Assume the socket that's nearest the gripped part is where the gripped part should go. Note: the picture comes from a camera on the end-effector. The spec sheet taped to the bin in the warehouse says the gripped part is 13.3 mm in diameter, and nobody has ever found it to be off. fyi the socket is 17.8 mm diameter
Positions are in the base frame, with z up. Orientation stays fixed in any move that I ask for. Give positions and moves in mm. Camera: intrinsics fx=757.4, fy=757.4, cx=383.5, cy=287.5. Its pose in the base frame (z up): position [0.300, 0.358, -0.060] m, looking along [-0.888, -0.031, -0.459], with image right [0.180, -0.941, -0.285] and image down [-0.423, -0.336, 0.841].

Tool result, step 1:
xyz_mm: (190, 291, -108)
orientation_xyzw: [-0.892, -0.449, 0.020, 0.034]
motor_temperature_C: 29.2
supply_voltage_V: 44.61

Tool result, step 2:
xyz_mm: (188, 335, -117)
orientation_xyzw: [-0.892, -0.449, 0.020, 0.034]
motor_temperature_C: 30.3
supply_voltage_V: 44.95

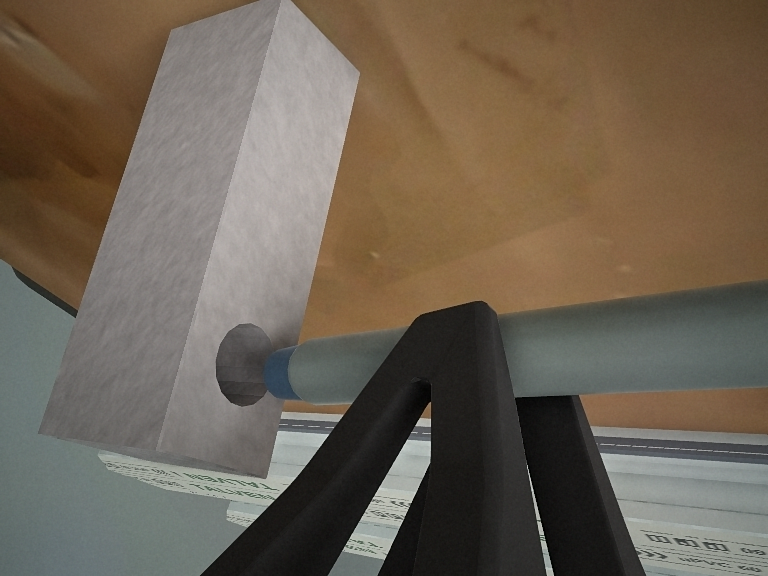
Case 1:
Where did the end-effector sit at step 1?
(190, 291, -108)
